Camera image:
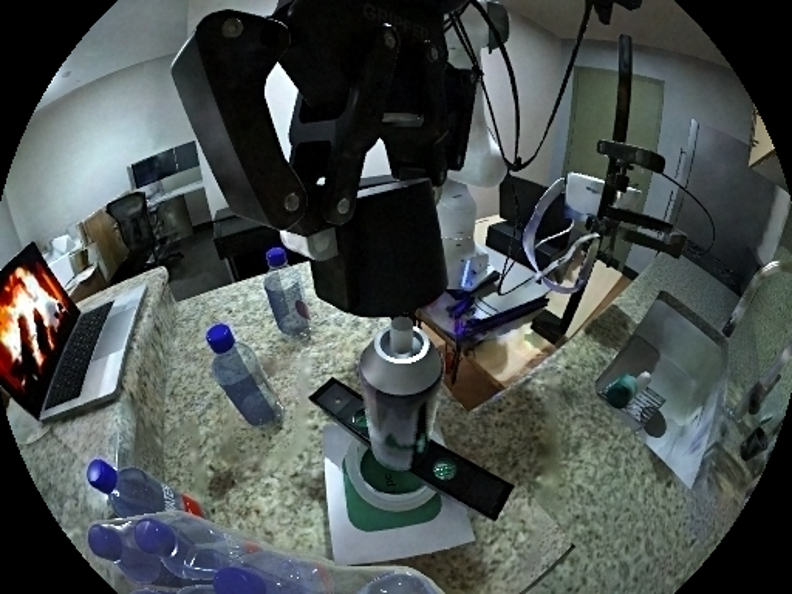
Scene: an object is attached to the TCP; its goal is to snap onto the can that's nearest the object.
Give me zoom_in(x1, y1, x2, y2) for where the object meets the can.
zoom_in(300, 190, 470, 360)
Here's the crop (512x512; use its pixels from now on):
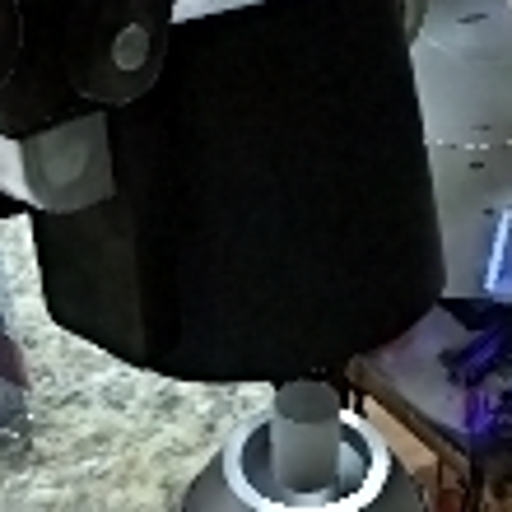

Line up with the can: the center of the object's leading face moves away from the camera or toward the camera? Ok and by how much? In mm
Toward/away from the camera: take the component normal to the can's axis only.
3 mm toward

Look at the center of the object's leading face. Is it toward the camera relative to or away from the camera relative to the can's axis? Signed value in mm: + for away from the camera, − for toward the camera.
3

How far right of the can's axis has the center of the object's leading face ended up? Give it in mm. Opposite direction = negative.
-3

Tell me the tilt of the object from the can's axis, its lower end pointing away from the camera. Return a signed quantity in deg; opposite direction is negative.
-10

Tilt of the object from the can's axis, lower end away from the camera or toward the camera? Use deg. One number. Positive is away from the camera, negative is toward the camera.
-10

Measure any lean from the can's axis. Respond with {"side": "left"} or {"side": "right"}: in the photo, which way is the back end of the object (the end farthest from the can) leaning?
{"side": "left"}

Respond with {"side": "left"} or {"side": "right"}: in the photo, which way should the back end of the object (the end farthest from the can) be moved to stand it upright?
{"side": "right"}
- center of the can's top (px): (306, 400)
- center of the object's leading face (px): (285, 297)
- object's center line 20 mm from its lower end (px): (256, 179)
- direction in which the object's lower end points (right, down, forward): [0.21, 0.88, 0.43]
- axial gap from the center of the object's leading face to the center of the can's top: 19 mm
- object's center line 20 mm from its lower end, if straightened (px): (284, 185)
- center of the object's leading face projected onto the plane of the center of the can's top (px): (286, 388)
